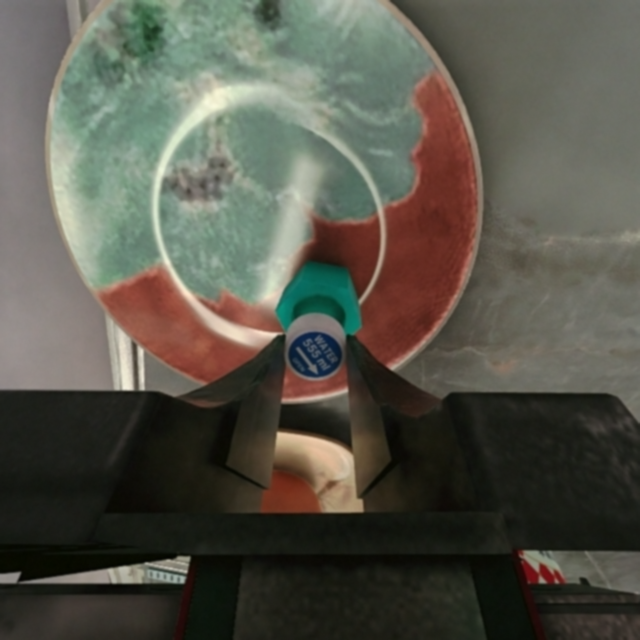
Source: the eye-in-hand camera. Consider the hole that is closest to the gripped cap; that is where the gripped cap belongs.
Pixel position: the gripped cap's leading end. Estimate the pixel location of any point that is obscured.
[315, 340]
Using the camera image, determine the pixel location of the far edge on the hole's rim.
[314, 341]
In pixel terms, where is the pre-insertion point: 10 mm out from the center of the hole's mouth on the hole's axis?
[316, 328]
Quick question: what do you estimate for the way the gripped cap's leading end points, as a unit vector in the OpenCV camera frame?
[0.00, -0.41, 0.91]
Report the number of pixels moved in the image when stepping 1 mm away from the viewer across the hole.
1.5
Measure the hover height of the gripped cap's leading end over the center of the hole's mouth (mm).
18 mm
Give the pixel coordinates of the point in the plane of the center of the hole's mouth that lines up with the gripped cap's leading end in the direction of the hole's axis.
[318, 321]
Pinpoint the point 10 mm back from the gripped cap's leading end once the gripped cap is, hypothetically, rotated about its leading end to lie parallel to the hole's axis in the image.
[313, 352]
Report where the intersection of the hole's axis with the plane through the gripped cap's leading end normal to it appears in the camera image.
[315, 337]
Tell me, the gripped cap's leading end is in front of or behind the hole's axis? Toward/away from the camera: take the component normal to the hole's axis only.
behind
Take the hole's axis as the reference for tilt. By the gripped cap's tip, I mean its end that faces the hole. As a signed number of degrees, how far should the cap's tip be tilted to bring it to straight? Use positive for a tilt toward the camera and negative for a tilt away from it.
+7°
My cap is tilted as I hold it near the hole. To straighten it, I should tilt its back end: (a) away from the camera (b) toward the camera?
a
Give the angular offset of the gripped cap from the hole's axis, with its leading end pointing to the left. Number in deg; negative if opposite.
3
